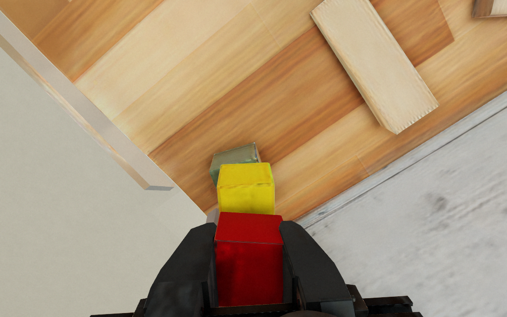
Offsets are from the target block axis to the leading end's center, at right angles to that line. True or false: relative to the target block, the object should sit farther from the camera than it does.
False

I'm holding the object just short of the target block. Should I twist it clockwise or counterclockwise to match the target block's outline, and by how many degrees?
Counterclockwise, 7 degrees.

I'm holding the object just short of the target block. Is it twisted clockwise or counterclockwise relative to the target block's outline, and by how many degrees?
Clockwise, 7 degrees.

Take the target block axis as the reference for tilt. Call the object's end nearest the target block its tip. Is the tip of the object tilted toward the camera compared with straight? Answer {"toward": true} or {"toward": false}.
{"toward": false}

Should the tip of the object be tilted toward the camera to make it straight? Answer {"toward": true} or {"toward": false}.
{"toward": true}

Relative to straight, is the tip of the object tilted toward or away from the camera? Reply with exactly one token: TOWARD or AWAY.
AWAY
